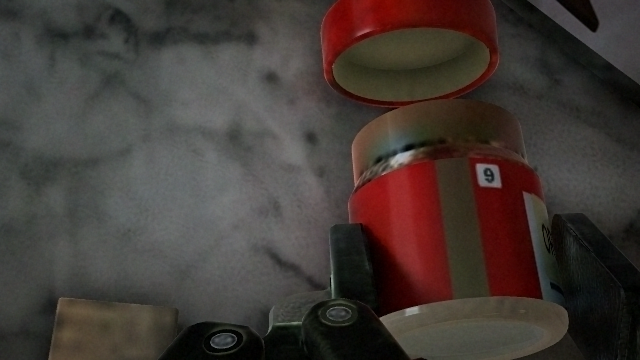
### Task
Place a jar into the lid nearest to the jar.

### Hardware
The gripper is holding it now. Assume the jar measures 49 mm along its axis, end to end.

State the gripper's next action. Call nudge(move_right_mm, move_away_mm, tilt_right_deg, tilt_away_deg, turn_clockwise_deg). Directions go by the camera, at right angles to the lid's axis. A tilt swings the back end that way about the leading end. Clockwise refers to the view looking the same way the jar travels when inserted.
nudge(-4.3, 0.6, -2, 6, 0)
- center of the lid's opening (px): [410, 70]
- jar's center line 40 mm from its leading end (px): [458, 305]
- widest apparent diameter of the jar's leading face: 171 px
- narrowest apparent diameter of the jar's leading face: 79 px
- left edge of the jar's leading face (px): [351, 154]
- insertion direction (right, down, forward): [-0.04, -0.94, 0.34]
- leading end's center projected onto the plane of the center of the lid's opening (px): [428, 67]
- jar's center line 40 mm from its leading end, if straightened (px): [451, 309]
